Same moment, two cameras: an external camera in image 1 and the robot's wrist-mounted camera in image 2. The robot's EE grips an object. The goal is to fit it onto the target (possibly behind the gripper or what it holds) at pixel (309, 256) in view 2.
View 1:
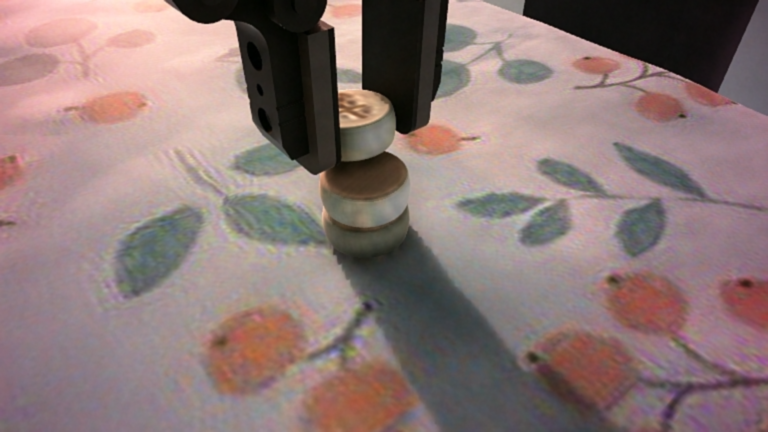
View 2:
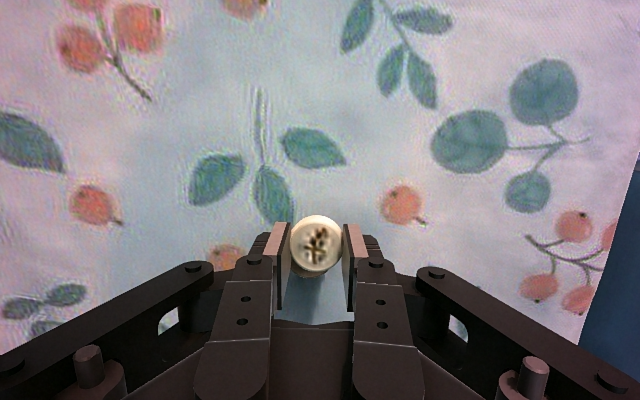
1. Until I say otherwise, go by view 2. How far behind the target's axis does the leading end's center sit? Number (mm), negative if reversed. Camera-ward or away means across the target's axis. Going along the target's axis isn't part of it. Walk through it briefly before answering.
View 2: leading end at (316, 239), target at (309, 256)
View 1: leading end at (351, 140), target at (364, 171)
Let g be the gap along the axis, d the offset away from view 2's camera, and s the offset to the right in view 2
s ≈ 2.7 mm
In view 2 it looks -8.2 mm out along the axis: 0.43 g + 0.9 d - 0.02 s = -8.2
In view 1 it looks 8.9 mm out along the axis: 0.8 g - 0.52 d + 0.31 s = 8.9
Solving: g = 3.2 mm, d = -10.6 mm
Final answer: -10.6

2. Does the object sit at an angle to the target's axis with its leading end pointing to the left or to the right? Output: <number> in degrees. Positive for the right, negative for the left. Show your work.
Leading end at (316, 239)
10 mm back along its center line: (316, 247)
If it were straight, that would be at (316, 248)
The difference has a component of 0.1 px to the right
At about 2.3 px/mm, that's 0.1 / 2.3 = 0.0 mm
Its rear end leans asin(0.0 / 10) = 0° that way
Final answer: 0

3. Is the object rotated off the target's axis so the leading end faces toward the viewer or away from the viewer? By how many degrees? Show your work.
If it were straight, the object would be seen about 22° from end-on
It's seen about 18° from end-on
Its rear end leans 22 - 18 = 4° toward the viewer, so its leading end points away from the viewer
Final answer: 4 degrees away

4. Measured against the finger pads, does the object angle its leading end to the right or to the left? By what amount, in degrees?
1 degree right

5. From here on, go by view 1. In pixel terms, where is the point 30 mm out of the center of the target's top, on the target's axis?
(359, 67)

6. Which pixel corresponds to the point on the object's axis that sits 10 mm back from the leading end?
(348, 107)

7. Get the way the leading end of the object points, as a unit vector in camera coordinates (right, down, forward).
[0.05, 0.79, 0.62]

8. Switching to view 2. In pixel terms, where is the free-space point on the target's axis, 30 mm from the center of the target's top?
(304, 289)

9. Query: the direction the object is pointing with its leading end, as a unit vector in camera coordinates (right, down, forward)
[0.02, -0.20, 0.98]

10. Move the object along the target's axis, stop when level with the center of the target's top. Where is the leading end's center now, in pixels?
(317, 237)

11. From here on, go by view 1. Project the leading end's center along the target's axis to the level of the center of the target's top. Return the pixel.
(352, 149)

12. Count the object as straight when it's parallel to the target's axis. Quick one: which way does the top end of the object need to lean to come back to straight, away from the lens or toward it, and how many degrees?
Toward the lens, 4°

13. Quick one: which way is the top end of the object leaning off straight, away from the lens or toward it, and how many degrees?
Away from the lens, 4°
